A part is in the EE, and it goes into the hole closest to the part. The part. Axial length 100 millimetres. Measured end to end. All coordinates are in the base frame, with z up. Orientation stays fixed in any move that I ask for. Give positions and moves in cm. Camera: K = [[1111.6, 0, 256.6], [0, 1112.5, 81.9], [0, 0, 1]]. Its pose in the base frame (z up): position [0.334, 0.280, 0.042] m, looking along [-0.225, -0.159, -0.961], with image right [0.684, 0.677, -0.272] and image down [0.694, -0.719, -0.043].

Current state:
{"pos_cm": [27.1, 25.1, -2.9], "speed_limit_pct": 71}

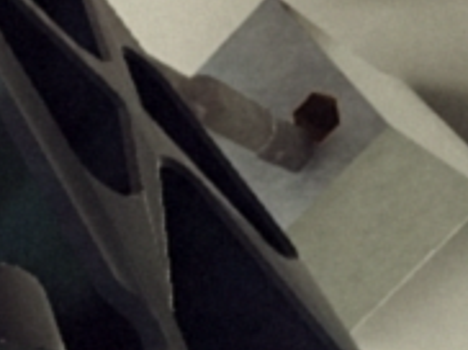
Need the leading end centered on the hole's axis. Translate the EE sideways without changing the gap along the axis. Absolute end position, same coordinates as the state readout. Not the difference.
[26.9, 25.6, -3.0]
